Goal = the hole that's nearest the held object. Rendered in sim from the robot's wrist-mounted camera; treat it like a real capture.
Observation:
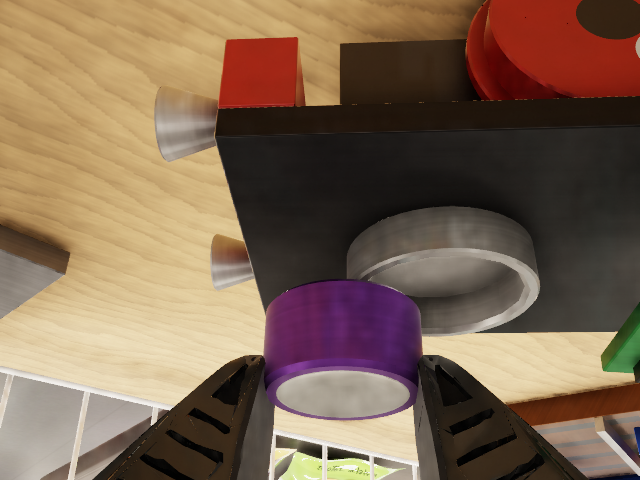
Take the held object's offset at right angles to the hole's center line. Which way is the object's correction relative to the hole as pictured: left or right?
Right
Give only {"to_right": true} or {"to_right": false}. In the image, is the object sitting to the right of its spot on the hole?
{"to_right": false}
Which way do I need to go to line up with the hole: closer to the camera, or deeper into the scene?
Deeper into the scene.
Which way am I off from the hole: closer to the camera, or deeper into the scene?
Closer to the camera.
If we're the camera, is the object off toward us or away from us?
toward us
